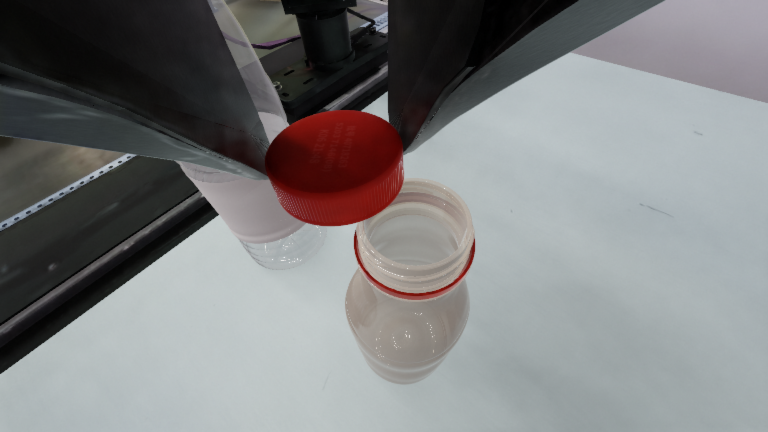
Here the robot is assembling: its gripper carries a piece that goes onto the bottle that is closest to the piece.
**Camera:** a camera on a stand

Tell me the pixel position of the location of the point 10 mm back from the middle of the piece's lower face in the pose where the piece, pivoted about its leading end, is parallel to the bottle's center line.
(334, 152)

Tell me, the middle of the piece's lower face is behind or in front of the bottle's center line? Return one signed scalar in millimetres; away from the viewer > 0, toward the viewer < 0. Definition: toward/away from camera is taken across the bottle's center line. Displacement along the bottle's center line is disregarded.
14.7

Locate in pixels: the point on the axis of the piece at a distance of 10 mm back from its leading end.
(334, 150)

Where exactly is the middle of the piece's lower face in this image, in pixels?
(340, 176)

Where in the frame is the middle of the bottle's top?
(414, 218)

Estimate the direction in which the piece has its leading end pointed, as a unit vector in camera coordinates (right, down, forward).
[0.05, 0.64, 0.77]

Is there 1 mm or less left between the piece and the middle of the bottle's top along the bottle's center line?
no

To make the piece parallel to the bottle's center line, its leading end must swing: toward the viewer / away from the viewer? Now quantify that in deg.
away, 4°

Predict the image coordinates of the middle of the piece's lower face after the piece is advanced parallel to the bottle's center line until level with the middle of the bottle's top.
(343, 189)

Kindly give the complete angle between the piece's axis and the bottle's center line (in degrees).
4°
